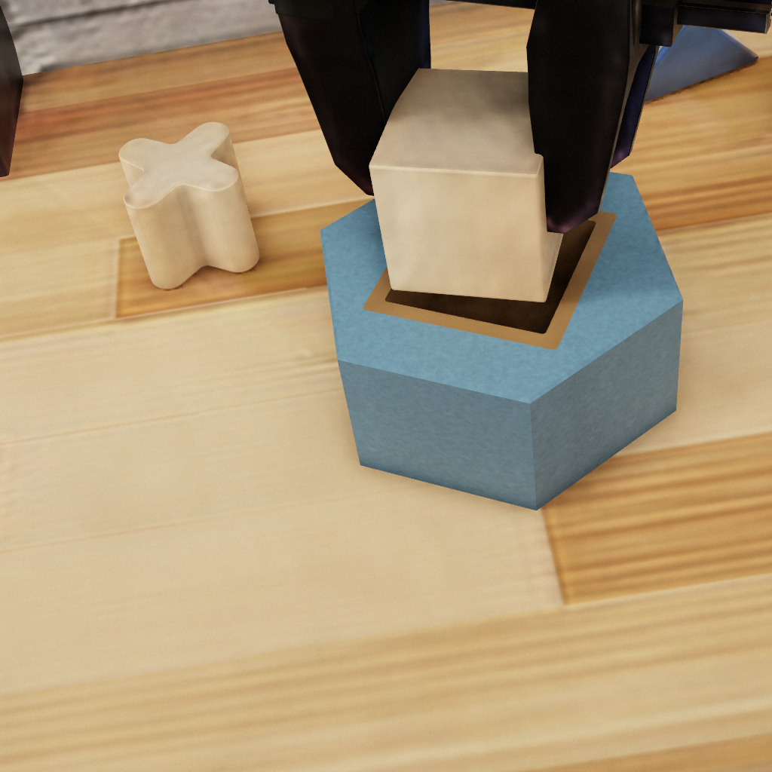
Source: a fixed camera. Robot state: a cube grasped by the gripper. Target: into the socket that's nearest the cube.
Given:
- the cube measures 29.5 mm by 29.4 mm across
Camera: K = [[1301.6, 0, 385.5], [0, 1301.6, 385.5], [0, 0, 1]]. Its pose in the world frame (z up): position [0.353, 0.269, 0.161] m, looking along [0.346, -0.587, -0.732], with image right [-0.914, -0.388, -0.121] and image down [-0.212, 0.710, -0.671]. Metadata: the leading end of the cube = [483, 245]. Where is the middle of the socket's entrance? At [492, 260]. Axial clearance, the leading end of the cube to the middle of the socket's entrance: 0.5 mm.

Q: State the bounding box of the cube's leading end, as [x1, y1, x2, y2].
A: [390, 191, 572, 304]

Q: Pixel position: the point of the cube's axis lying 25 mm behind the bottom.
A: [472, 139]

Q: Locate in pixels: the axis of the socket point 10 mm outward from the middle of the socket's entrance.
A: [488, 220]

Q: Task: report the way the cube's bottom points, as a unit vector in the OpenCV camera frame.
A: [0.14, 0.67, 0.73]

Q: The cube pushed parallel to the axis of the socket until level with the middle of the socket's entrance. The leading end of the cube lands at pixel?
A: [483, 246]

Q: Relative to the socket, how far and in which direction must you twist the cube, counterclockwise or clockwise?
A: Twist it 8° clockwise.

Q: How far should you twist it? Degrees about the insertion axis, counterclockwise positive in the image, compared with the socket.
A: -8

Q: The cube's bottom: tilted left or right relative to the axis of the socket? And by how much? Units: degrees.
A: right, 1 degree

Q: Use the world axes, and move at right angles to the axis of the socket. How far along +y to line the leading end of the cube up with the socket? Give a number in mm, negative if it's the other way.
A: +3.3

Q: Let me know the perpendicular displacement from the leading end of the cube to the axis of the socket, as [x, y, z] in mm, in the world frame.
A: [-2.9, 3.3, 0.0]

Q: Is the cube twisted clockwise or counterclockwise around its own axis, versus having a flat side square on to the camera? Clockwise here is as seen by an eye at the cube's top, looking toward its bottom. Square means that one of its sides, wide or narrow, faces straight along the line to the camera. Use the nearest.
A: clockwise

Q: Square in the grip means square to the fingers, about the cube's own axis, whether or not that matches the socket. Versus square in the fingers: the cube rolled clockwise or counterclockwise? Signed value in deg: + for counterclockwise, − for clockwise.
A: +8

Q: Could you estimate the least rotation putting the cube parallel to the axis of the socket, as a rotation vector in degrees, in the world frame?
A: [0, -1, 0]

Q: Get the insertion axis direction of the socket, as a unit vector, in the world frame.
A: [0.00, 0.00, -1.00]

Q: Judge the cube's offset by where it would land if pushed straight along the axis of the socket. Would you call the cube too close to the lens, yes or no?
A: No

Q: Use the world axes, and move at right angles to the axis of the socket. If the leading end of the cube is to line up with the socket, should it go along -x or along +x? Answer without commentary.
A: -x
